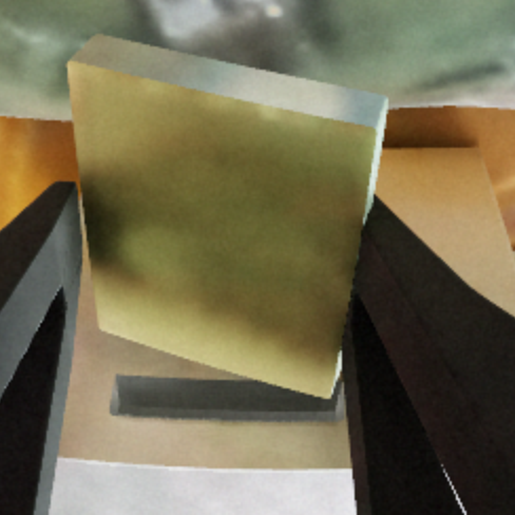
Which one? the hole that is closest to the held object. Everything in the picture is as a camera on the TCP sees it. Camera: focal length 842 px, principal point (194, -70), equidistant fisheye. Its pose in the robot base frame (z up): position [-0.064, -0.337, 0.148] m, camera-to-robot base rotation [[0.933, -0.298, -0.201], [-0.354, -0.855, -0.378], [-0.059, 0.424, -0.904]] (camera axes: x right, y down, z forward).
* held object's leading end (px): (218, 351)
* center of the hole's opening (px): (227, 400)
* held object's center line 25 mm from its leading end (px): (220, 238)
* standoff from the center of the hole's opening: 15.7 mm
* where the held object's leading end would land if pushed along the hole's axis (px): (217, 404)
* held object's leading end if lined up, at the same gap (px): (228, 346)
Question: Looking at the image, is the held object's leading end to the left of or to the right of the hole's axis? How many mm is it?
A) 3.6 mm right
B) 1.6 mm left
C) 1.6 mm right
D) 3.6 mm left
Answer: B
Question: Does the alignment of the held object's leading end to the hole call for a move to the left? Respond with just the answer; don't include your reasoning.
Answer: no
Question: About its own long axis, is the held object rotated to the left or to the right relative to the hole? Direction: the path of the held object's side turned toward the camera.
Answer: left
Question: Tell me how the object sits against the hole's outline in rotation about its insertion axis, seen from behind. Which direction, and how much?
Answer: Clockwise, 19 degrees
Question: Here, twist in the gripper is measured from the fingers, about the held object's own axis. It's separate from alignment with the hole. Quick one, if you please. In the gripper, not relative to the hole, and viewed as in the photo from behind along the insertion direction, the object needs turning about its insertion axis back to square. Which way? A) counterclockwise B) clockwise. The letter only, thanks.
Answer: A
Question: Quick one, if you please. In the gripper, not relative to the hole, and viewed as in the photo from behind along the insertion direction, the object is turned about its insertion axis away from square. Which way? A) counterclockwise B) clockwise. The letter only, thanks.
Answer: B
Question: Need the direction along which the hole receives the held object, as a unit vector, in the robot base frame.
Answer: [-0.34, -0.94, 0.00]
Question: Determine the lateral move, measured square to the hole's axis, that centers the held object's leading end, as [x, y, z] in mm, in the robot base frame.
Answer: [1.5, -0.6, -0.9]
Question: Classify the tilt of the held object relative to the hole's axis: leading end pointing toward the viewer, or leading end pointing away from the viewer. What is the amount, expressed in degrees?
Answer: 1° toward
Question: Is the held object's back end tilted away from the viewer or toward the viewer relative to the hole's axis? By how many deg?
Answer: 1° away
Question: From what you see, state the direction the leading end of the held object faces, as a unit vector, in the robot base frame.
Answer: [-0.35, -0.94, 0.03]
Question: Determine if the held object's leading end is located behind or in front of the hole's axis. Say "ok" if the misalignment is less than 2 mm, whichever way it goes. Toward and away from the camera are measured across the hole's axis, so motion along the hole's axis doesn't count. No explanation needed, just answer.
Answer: ok
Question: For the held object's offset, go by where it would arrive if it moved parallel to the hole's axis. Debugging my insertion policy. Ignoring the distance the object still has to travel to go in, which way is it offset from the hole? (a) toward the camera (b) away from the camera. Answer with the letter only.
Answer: a
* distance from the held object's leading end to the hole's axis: 1.8 mm
